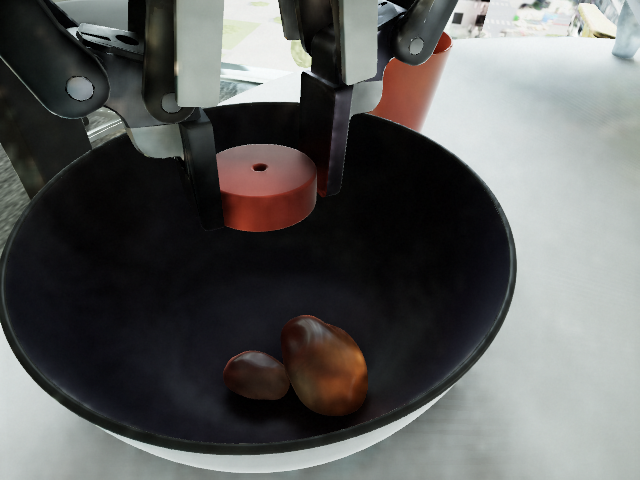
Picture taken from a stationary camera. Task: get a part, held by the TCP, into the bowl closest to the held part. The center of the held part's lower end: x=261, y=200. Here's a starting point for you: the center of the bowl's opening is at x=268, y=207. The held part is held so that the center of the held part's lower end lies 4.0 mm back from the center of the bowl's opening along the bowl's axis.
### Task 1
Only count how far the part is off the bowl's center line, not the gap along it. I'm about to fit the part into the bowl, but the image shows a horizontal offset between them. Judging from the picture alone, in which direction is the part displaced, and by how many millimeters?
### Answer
Left, 2.3 mm.
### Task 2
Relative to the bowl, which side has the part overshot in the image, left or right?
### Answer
Left
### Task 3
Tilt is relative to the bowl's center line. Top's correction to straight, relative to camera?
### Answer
5° toward the camera.
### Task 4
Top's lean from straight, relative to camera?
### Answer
5° away from the camera.
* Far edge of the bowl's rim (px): x=261, y=106
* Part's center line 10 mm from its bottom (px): x=260, y=175
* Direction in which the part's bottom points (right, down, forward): [-0.03, 0.79, 0.61]
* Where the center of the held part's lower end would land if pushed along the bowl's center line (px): x=262, y=209
